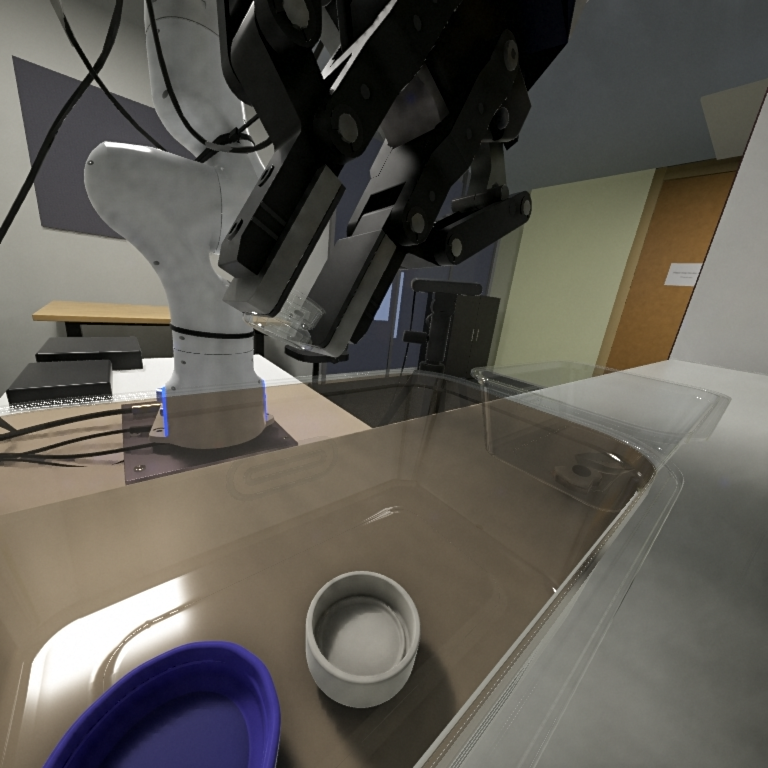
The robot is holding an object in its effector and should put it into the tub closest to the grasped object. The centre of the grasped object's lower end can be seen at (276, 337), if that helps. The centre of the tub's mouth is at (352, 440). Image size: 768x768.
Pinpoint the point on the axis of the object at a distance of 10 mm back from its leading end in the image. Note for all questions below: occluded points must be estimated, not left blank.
(292, 304)
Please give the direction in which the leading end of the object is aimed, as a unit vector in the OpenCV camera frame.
[-0.41, 0.91, -0.07]
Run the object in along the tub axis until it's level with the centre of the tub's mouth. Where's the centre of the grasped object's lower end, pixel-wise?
(275, 415)
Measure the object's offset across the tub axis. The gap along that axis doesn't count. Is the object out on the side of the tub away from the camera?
Yes
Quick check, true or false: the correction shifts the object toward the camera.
True
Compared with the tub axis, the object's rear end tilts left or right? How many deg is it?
Right, 22 degrees
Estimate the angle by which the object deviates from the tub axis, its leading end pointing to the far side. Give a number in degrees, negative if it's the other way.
-16
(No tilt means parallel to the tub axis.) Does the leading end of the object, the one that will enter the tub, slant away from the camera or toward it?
toward
